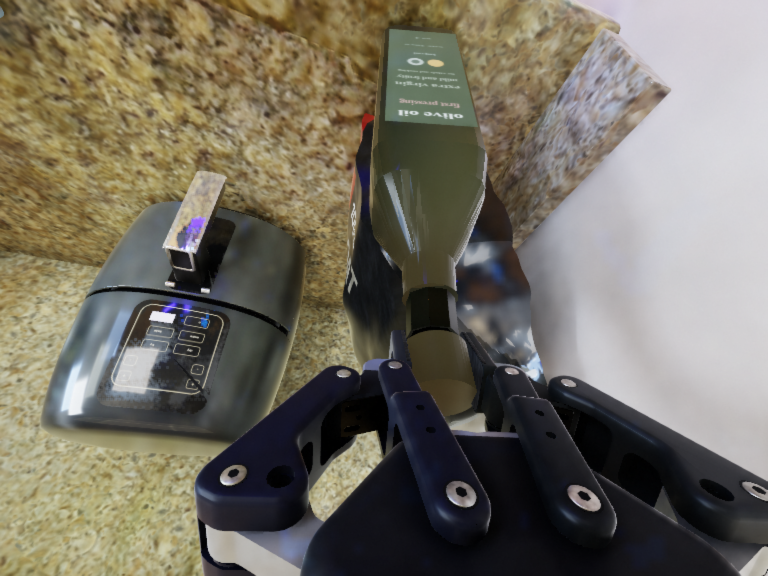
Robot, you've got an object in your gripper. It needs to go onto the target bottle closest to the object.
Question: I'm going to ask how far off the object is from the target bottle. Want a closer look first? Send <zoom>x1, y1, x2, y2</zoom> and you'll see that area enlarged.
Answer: <zoom>380, 300, 520, 440</zoom>
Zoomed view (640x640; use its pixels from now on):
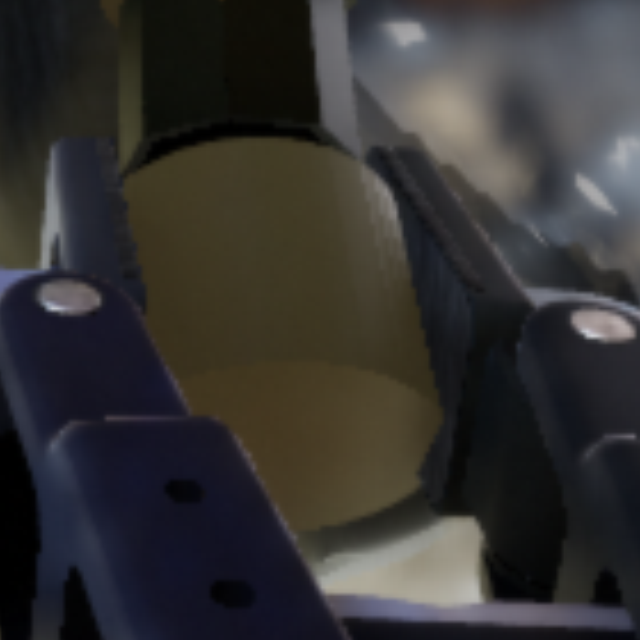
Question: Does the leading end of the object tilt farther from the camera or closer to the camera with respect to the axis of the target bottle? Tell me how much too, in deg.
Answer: Farther, 13 deg
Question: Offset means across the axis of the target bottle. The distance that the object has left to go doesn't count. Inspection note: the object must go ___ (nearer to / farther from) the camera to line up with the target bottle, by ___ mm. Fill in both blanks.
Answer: Farther from, 4 mm
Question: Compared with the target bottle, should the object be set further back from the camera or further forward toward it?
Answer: Further back
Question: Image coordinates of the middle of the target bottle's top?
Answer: (239,169)
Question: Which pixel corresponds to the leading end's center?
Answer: (243,230)
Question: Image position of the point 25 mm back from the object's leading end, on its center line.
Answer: (272,449)
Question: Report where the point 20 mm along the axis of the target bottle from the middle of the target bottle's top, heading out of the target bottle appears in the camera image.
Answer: (249,345)
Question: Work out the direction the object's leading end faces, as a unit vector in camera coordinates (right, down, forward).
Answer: [0.00, -0.68, 0.73]
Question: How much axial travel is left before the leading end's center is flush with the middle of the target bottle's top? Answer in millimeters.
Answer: 9 mm
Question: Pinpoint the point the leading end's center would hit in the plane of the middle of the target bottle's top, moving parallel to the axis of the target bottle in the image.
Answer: (239,153)
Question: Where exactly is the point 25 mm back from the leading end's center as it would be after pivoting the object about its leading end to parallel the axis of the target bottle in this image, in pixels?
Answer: (258,472)
